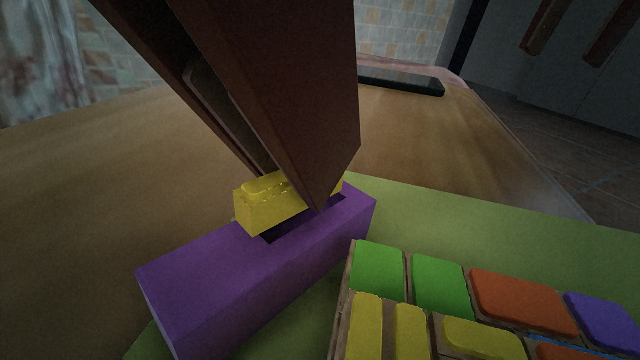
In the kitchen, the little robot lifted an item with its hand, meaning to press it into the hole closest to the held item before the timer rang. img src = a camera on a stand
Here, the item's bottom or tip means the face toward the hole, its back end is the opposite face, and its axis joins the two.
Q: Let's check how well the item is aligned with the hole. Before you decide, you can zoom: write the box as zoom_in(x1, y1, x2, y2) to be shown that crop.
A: zoom_in(180, 130, 380, 330)
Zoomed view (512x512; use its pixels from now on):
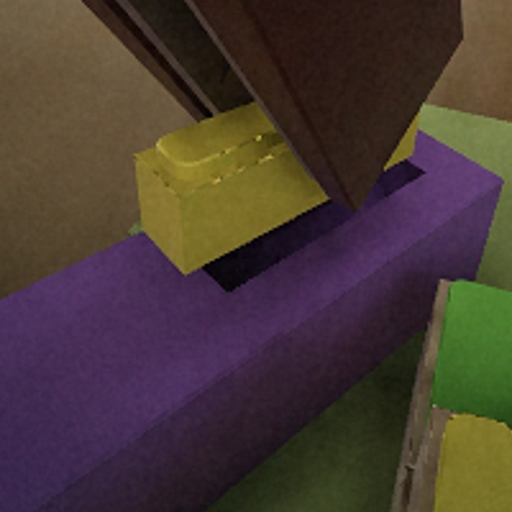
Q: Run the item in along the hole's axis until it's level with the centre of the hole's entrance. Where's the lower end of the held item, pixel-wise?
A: (288, 228)
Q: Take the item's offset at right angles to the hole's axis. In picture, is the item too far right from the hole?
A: No
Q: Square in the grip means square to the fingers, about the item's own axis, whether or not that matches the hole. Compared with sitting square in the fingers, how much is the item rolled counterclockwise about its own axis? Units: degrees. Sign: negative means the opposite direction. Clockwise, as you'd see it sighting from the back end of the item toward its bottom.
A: -13
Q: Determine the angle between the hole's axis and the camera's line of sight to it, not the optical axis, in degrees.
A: 50°
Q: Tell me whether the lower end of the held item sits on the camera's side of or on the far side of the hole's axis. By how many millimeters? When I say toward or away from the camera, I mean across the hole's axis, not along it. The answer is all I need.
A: Camera's side, 4.5 mm
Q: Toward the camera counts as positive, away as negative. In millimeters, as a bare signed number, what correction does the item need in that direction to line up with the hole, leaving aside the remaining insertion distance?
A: -4.5
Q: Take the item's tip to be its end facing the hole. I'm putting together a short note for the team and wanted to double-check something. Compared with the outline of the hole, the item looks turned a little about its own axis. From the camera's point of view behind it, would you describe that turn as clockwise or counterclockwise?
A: Clockwise
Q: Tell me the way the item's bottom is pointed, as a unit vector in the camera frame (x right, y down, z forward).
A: [-0.10, 0.82, 0.56]
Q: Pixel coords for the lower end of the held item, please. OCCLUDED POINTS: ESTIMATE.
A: (291, 188)
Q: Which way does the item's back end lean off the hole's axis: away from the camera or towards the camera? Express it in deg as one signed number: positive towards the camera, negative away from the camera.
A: 1
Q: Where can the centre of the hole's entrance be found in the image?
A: (314, 205)
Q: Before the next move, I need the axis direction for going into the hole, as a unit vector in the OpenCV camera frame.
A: [-0.11, 0.83, 0.55]
